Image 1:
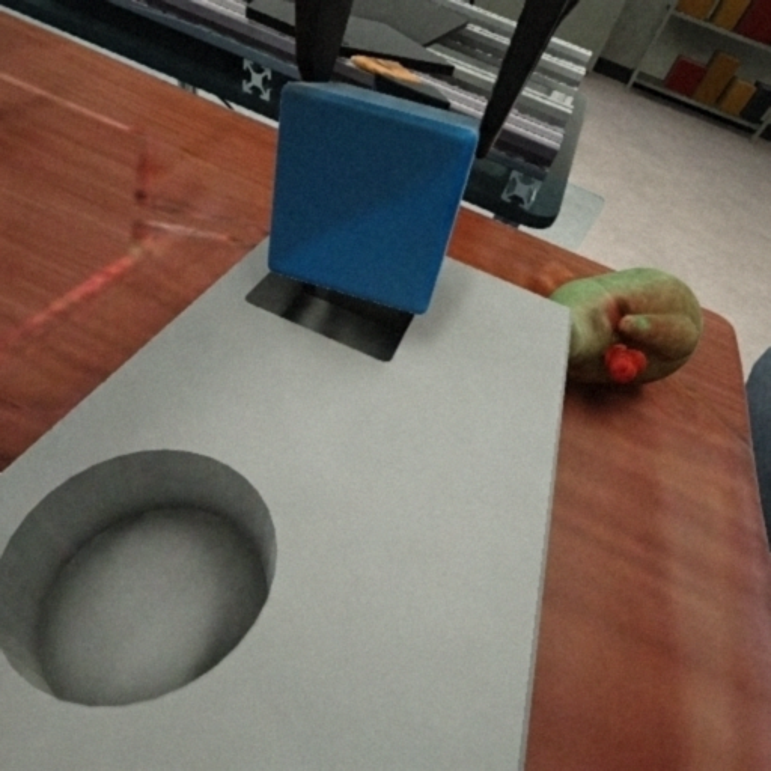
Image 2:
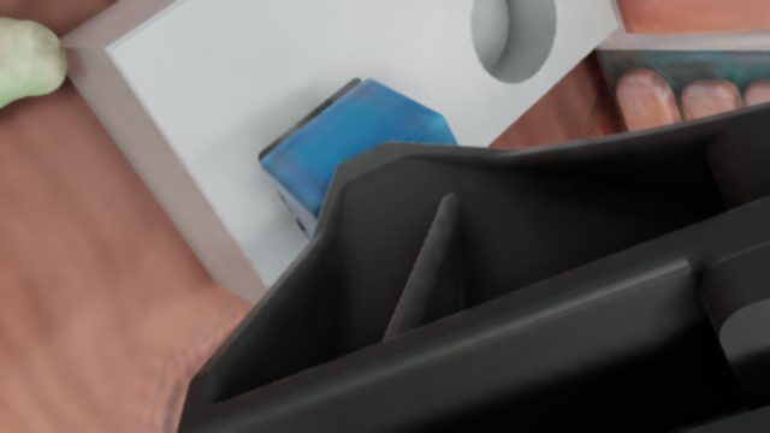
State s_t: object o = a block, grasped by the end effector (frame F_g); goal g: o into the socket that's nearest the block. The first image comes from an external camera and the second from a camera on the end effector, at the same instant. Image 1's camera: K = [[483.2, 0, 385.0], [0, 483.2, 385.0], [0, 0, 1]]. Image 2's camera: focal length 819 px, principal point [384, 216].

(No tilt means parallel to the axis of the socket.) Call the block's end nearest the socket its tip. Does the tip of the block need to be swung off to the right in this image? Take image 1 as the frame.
No.
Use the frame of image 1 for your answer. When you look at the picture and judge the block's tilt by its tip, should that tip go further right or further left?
The tip should go further left.
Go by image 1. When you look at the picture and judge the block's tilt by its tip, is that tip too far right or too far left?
The tip is too far right.
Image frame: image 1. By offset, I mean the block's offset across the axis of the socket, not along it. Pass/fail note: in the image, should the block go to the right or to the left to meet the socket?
To the left
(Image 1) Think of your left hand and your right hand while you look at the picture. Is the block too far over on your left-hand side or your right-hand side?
It's too far over on the right-hand side.
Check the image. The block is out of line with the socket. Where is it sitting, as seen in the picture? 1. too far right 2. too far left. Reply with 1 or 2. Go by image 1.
1
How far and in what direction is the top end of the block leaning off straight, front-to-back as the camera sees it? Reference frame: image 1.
13.3° away from the camera
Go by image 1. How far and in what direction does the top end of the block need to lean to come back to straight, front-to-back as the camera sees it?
13.3° toward the camera
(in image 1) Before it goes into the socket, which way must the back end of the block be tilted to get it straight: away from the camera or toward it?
The back end must be tilted 13.3° toward the camera.
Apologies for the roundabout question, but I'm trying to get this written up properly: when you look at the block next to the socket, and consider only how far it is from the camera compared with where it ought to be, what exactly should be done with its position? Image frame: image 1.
Move it closer to the camera
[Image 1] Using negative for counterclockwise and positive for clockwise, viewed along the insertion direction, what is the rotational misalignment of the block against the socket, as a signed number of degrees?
-4.7°
